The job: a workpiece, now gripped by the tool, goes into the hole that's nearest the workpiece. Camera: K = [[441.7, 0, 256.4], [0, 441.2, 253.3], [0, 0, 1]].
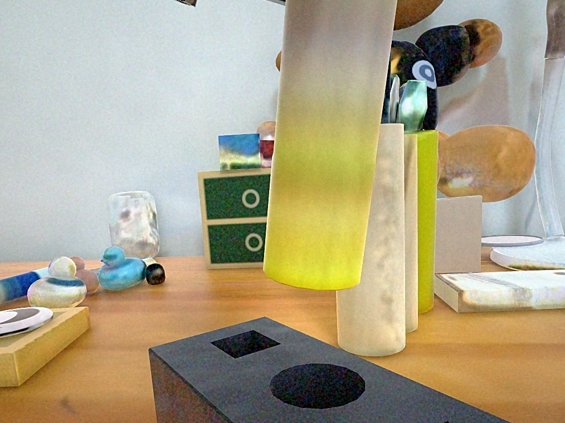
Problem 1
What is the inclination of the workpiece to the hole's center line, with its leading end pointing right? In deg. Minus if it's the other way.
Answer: -9

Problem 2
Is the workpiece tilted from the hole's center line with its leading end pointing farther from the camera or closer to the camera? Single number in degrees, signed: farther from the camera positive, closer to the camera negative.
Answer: 3

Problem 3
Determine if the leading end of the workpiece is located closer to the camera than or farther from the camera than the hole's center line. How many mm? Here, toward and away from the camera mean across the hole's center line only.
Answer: Closer, 0.3 mm
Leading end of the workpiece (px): (311, 275)
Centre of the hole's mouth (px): (316, 383)
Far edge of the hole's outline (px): (315, 363)
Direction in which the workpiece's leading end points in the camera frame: [-0.07, 0.97, 0.24]
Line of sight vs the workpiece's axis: 74°
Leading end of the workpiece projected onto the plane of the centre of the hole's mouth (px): (316, 384)
